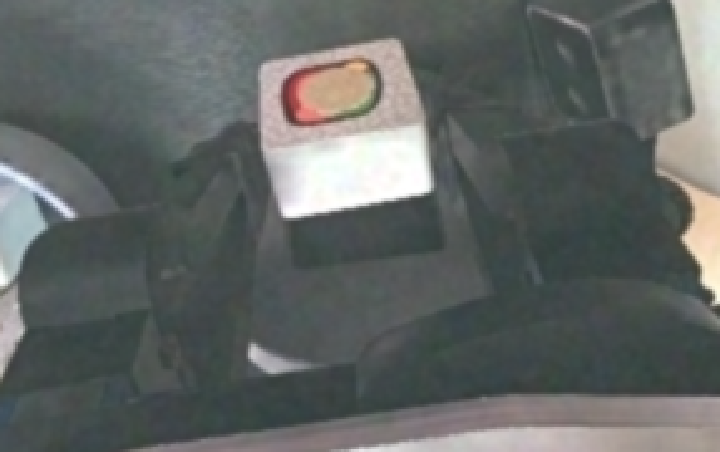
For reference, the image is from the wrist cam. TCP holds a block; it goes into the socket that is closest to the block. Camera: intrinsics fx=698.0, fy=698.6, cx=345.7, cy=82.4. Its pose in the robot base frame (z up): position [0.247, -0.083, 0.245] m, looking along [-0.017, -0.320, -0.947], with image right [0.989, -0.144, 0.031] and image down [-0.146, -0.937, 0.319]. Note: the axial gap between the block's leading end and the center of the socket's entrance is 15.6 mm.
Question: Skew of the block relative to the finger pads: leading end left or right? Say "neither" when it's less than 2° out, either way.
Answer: neither

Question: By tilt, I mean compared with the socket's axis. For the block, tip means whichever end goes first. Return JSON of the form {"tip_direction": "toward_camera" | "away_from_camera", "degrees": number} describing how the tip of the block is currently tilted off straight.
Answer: {"tip_direction": "toward_camera", "degrees": 13.7}

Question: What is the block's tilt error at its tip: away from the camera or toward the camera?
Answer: The tip is off by 13.7° toward the camera.

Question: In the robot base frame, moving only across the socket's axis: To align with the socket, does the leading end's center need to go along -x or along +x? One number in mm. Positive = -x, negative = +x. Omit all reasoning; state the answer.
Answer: 0

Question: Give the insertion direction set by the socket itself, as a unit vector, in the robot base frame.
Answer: [0.00, -0.87, -0.50]

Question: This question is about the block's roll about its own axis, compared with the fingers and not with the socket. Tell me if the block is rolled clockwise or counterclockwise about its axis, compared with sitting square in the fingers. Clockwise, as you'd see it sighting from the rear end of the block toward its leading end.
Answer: counterclockwise

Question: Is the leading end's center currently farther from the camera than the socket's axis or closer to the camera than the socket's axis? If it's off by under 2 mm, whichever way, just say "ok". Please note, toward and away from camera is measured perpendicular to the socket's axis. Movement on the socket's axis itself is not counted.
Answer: ok

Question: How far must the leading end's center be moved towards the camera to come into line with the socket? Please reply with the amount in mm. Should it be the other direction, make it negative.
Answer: 1

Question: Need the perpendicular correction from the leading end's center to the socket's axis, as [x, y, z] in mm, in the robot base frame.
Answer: [0.5, -0.4, 0.7]
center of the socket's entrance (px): [358, 191]
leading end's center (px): [350, 156]
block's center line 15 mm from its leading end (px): [340, 110]
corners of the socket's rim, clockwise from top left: [279, 141], [421, 120], [449, 249], [284, 272]
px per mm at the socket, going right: 3.6
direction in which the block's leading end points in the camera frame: [0.16, 0.81, 0.57]
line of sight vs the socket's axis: 32.7°
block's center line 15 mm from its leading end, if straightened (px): [343, 120]
